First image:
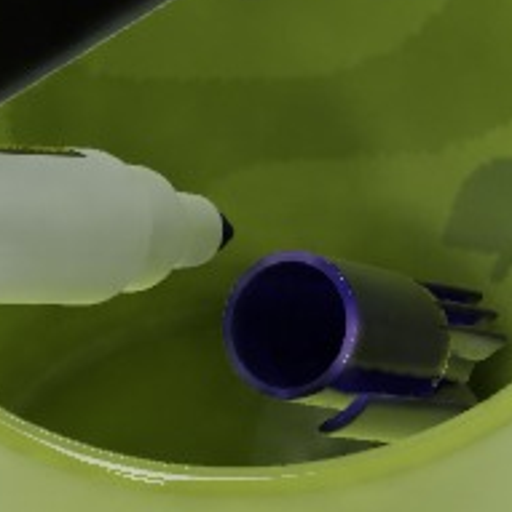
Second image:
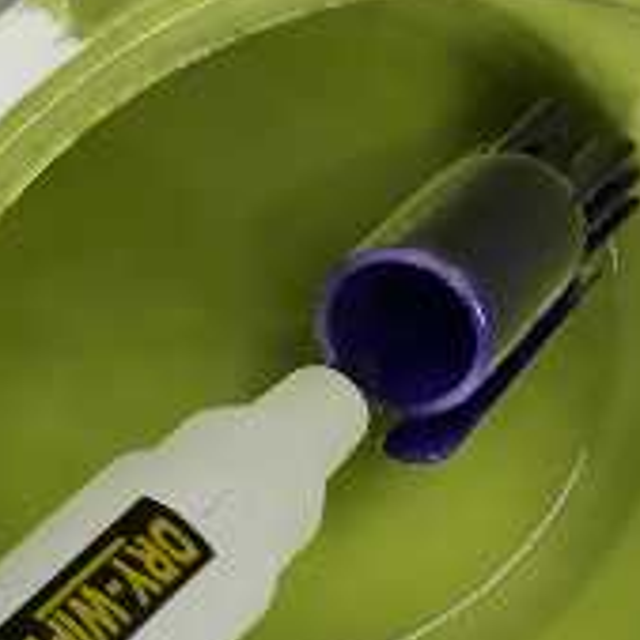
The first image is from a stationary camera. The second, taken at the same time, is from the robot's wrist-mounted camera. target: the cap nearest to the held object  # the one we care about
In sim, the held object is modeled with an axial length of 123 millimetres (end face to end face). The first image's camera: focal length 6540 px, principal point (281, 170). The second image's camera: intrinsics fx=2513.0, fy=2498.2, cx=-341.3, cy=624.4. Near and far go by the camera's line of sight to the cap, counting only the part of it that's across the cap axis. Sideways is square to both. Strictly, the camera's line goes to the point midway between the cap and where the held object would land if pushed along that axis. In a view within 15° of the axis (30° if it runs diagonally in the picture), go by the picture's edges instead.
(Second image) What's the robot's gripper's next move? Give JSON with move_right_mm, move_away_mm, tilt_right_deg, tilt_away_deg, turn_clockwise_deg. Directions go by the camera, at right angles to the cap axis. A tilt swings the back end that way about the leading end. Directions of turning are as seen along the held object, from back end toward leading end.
{"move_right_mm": -0.1, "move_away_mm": 8.0, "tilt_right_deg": 1, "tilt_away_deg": -5, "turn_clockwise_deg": 0}

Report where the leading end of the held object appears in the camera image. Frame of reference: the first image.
(227, 232)

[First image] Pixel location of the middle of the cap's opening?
(288, 324)

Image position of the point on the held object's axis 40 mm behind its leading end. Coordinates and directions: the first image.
(22, 224)

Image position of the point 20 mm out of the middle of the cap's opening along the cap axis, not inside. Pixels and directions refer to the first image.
(200, 307)

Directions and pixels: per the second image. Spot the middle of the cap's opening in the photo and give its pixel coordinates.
(400, 333)

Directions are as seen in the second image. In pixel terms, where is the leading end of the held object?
(371, 364)

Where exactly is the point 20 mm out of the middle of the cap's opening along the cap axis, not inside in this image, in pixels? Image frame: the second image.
(299, 434)

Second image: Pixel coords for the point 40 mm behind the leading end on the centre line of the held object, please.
(93, 626)

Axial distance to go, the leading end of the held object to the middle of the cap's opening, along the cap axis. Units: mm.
18.0 mm

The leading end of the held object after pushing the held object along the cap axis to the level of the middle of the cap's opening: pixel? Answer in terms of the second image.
(461, 274)

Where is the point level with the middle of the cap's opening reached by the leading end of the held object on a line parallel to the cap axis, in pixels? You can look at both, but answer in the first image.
(306, 249)

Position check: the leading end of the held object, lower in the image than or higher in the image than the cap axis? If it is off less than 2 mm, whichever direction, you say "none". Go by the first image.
higher
